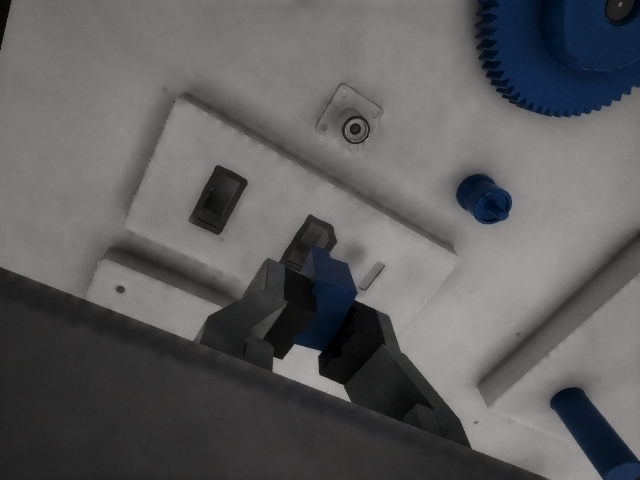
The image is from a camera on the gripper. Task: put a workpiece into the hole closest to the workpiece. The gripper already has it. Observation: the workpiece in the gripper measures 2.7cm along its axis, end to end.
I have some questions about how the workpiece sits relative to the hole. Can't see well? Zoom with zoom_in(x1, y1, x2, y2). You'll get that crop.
zoom_in(220, 190, 400, 370)
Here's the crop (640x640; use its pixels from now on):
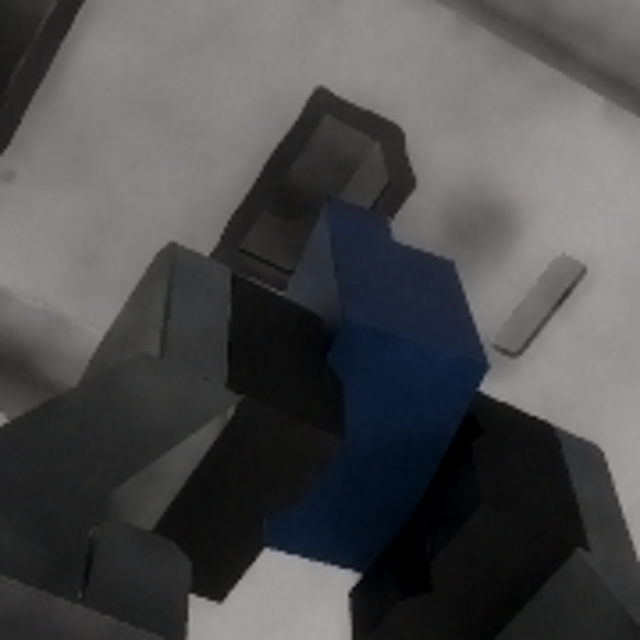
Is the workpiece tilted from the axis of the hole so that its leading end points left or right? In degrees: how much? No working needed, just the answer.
Left, 2°
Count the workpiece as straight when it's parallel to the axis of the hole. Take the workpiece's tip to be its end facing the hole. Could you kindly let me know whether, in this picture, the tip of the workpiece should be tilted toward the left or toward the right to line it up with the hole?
The tip should be tilted toward the right.
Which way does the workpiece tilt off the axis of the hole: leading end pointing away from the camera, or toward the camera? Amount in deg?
Away, 3°
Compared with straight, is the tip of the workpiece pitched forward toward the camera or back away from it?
The tip is pitched back away from the camera.
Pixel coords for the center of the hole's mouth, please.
(321, 204)
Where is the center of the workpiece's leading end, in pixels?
(333, 284)
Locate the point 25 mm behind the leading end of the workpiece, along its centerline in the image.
(360, 439)
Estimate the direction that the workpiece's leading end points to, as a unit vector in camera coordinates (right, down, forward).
[-0.10, -0.41, 0.91]
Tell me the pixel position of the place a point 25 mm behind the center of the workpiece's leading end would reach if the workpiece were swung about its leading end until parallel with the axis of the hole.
(349, 455)
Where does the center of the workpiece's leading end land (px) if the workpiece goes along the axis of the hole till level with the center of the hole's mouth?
(325, 203)
